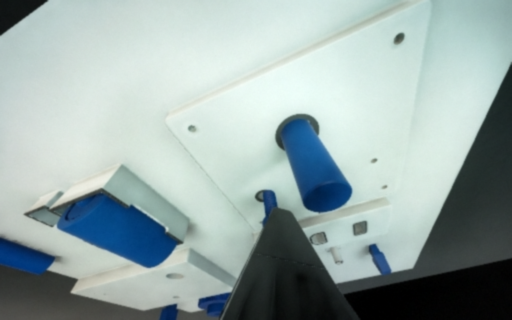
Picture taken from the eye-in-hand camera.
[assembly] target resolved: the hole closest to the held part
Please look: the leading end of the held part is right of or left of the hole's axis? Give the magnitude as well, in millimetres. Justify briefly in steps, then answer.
Leading end at [268, 194], hole at [264, 196]
Gap along the axis ≈ 0.7 mm
Pushed straight in, it lands at [268, 193]
Its miss has a component of 4.5 px right
Scale that way ≈ 1.51 px/mm
Offset = 4.5 / 1.51 = 3.0 mm
=> 3.0 mm right

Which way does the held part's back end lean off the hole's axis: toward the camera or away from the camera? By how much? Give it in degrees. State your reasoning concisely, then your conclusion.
If it were straight, the held part would be seen about 51° from end-on
It's seen about 47° from end-on
Its back end leans 51 - 47 = 4° toward the camera, so its leading end points away from the camera
=> 4° toward

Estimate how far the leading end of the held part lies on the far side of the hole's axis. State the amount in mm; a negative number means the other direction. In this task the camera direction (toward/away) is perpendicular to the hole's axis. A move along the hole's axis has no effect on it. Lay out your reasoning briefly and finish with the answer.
Leading end at [268, 194], hole at [264, 196]
Gap along the axis ≈ 0.7 mm
Pushed straight in, it lands at [268, 193]
Its miss has a component of 2.3 px toward the camera
Scale that way ≈ 0.97 px/mm
Offset = 2.3 / 0.97 = 2.4 mm
=> -2.4

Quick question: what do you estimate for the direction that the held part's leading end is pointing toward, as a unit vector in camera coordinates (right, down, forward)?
[-0.06, -0.58, 0.81]
